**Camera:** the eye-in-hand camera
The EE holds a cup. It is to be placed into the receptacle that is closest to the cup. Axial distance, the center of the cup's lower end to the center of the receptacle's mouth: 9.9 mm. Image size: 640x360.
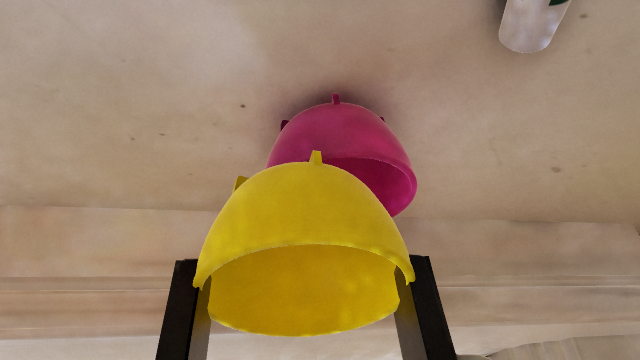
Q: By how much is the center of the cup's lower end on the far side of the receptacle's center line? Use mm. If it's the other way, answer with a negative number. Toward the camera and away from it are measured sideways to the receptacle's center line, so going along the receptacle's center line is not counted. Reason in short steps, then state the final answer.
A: Leading end at (301, 197), receptacle at (339, 200)
Gap along the axis ≈ 9.9 mm
Pushed straight in, it lands at (300, 172)
Its miss has a component of 31.1 px closer to the camera
Scale that way ≈ 1.48 px/mm
Offset = 31.1 / 1.48 = 21.0 mm
Final answer: -21.0
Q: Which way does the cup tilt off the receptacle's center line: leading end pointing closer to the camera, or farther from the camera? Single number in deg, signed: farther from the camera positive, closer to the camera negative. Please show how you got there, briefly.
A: Leading end at (301, 197)
30 mm back along its center line: (305, 283)
If it were straight, that would be at (306, 288)
The difference has a component of 4.7 px closer to the camera
At about 1.18 px/mm, that's 4.7 / 1.18 = 4.0 mm
Its rear end leans asin(4.0 / 30) = 8° that way, so its leading end points farther from the camera
Final answer: +8
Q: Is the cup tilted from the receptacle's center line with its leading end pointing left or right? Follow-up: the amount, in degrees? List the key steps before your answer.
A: Leading end at (301, 197)
30 mm back along its center line: (305, 283)
If it were straight, that would be at (306, 288)
The difference has a component of 0.3 px left
At about 3.59 px/mm, that's 0.3 / 3.59 = 0.1 mm
Its rear end leans asin(0.1 / 30) = 0° that way
Final answer: 0°
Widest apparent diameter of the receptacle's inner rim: 144 px
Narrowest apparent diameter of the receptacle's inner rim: 73 px
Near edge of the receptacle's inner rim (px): (339, 158)
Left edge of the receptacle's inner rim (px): (268, 206)
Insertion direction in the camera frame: [-0.07, -0.84, 0.54]
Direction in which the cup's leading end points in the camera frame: [-0.06, -0.76, 0.65]
